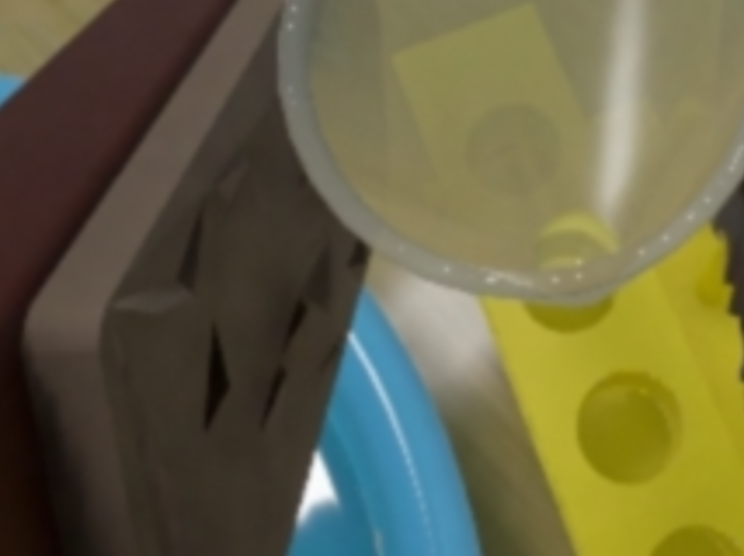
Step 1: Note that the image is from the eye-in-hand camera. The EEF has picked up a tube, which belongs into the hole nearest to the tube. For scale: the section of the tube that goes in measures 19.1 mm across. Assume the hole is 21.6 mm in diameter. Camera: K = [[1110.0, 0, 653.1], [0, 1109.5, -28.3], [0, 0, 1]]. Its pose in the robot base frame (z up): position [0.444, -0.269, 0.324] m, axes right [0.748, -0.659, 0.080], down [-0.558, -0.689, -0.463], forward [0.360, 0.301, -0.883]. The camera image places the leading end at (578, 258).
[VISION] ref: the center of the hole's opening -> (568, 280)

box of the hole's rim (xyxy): [517, 229, 619, 332]
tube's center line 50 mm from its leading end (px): (575, 245)
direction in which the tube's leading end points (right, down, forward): [-0.05, 0.29, 0.96]
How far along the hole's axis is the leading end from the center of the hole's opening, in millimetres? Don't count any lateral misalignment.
Hard to tell when looking along the axis: probably 0 to 17 mm. A look from the side would settle it.
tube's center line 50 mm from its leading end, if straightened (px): (584, 190)
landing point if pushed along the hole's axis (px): (578, 263)
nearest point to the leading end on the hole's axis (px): (569, 275)
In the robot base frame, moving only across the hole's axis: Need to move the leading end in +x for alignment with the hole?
no
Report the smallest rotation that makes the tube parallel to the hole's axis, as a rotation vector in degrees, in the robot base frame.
[-7, 8, 0]
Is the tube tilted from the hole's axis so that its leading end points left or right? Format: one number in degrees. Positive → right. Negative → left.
1.4
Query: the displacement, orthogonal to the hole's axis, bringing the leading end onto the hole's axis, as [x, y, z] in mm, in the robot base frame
[-3.7, -1.4, 0.0]
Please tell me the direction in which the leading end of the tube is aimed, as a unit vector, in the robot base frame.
[0.14, 0.12, -0.98]
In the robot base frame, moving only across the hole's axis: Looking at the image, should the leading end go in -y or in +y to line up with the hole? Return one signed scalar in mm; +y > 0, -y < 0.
-1.4
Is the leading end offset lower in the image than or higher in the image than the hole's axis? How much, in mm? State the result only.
higher, 3.5 mm
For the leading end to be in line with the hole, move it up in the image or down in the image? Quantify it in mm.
down, 3.5 mm
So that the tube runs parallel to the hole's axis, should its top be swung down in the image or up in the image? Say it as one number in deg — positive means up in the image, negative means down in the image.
10.8
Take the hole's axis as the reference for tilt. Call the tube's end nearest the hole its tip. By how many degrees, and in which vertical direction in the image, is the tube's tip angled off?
10.8° up
